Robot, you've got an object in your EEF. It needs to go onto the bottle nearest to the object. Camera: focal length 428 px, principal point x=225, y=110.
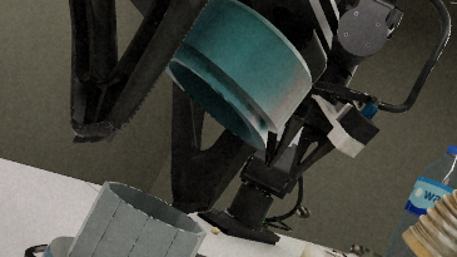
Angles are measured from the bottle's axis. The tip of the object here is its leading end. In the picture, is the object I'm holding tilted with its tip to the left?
Yes

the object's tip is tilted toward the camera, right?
yes

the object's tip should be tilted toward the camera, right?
no

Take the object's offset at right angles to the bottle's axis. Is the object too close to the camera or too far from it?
Too far

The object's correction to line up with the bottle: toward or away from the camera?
Toward
